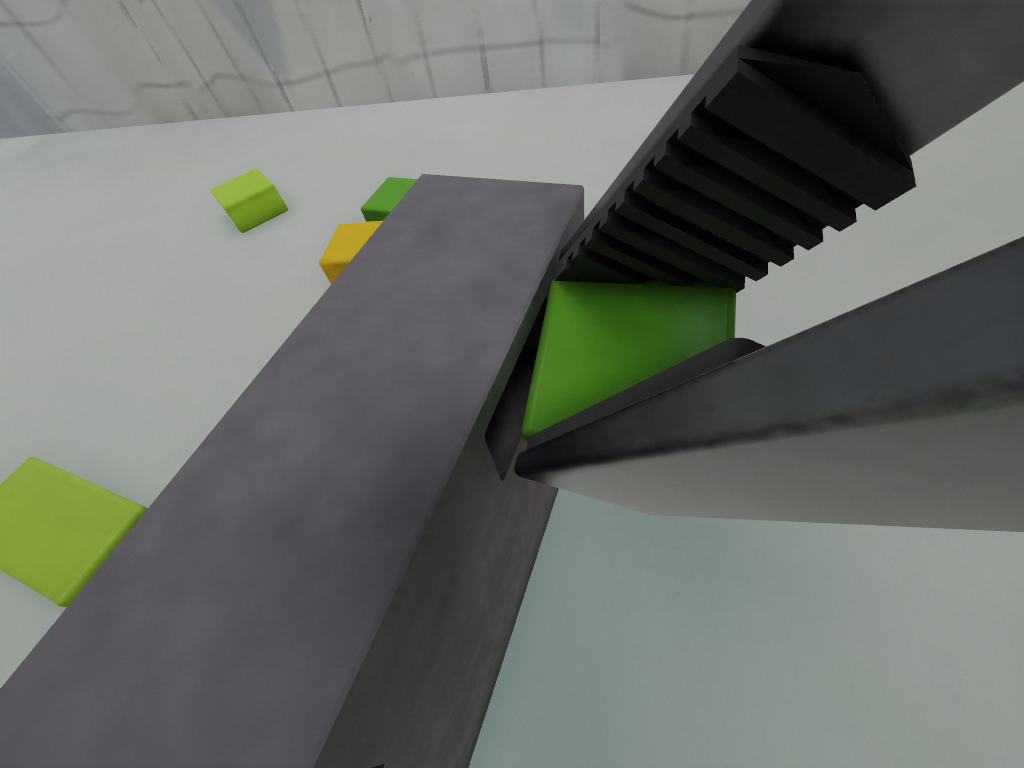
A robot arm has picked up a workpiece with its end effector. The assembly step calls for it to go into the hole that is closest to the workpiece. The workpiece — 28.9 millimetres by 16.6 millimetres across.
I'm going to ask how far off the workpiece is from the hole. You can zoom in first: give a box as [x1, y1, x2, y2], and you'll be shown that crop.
[370, 160, 730, 520]
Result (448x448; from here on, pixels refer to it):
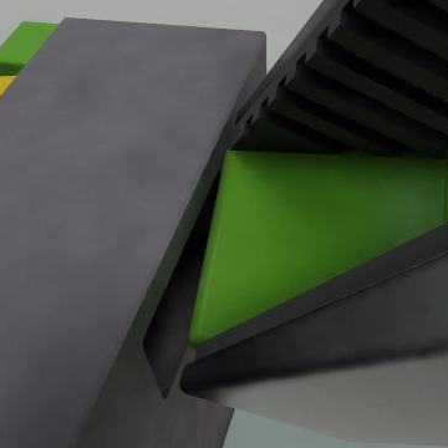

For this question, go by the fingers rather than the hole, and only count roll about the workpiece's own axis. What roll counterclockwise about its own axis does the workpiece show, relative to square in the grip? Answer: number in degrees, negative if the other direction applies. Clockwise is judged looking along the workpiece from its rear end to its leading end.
+2

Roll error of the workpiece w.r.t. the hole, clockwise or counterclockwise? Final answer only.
counterclockwise

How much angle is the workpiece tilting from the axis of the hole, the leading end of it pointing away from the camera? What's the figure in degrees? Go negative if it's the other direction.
-2

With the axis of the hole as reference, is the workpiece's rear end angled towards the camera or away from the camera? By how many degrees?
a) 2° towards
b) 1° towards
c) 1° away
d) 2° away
d

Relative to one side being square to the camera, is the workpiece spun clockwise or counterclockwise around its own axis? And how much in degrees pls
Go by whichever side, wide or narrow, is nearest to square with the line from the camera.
clockwise, 24°

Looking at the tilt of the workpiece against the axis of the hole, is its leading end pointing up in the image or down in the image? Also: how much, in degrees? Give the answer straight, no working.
down, 6°
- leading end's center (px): (216, 262)
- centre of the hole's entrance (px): (192, 283)
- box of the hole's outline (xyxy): [141, 165, 228, 403]
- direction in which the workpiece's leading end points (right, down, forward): [-0.96, -0.10, 0.28]
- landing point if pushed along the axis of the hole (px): (199, 259)
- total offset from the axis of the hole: 3.6 mm
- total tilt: 7°
